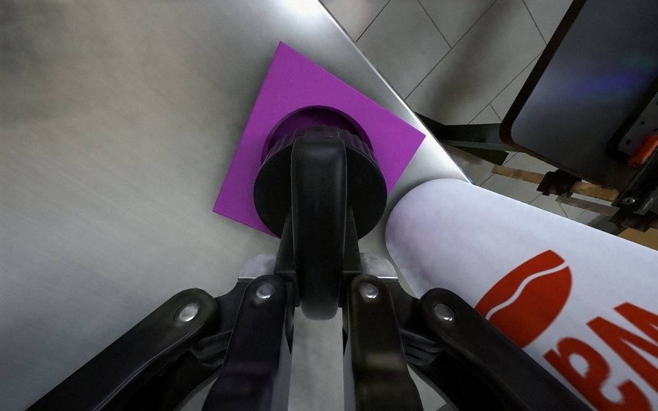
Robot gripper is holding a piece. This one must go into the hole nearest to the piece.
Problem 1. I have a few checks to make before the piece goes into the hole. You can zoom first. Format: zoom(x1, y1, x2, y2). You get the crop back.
zoom(180, 20, 520, 360)
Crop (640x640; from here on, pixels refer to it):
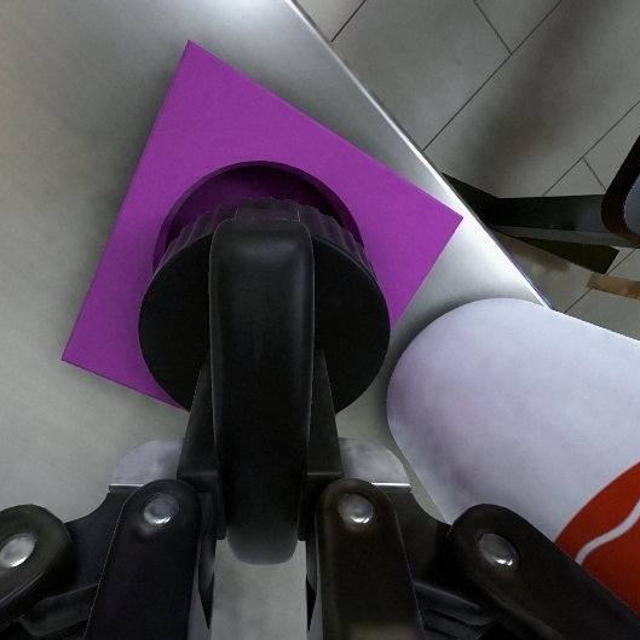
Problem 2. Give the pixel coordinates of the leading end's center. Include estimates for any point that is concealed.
(266, 309)
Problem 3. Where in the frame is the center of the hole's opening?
(262, 277)
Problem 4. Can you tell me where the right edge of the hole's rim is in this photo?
(366, 275)
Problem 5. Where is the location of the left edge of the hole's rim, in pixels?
(153, 279)
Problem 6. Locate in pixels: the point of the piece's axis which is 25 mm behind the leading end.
(265, 357)
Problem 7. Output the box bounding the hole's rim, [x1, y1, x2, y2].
[152, 161, 366, 373]
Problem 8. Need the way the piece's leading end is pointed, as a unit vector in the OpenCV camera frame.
[-0.01, -0.60, 0.80]
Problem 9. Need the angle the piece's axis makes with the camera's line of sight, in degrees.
31 deg
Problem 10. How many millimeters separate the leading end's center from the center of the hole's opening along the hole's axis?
Hard to tell when looking along the axis: roughly 0 to 13 mm. A side view would help.
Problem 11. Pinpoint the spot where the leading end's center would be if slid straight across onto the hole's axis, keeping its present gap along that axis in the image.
(263, 283)
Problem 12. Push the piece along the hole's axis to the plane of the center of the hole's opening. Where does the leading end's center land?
(265, 301)
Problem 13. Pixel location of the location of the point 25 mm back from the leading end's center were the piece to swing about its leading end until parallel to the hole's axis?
(272, 333)
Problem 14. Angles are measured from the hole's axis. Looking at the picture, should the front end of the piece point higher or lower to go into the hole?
lower
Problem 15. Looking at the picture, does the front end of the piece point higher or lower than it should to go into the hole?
higher
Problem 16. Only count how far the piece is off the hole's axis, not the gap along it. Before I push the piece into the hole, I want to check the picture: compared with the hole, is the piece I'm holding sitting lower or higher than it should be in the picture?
lower
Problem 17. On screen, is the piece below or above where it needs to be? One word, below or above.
below
